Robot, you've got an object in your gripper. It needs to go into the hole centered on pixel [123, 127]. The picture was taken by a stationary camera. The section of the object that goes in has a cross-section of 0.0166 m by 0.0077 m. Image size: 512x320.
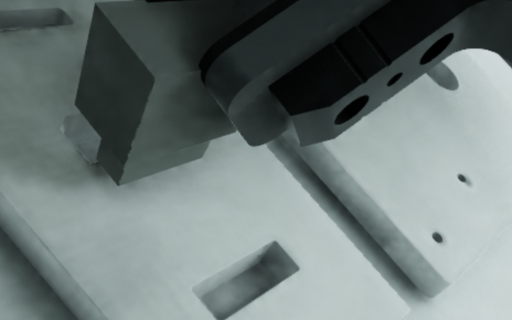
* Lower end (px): (149, 153)
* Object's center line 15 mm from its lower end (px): (173, 92)
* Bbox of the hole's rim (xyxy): [63, 101, 182, 162]
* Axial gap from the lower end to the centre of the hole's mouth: 7.0 mm
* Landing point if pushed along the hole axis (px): (141, 178)
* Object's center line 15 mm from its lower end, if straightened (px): (170, 87)
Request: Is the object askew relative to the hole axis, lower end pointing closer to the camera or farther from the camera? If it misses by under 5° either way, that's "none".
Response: none
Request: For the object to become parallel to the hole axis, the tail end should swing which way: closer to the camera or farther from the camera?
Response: Farther
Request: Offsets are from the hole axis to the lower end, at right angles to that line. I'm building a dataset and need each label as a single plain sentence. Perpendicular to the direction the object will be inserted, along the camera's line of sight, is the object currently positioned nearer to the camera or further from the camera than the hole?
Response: It is positioned nearer to the camera.
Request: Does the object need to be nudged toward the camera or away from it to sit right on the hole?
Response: Away from it
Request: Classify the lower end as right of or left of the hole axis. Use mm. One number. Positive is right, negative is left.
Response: 5.0
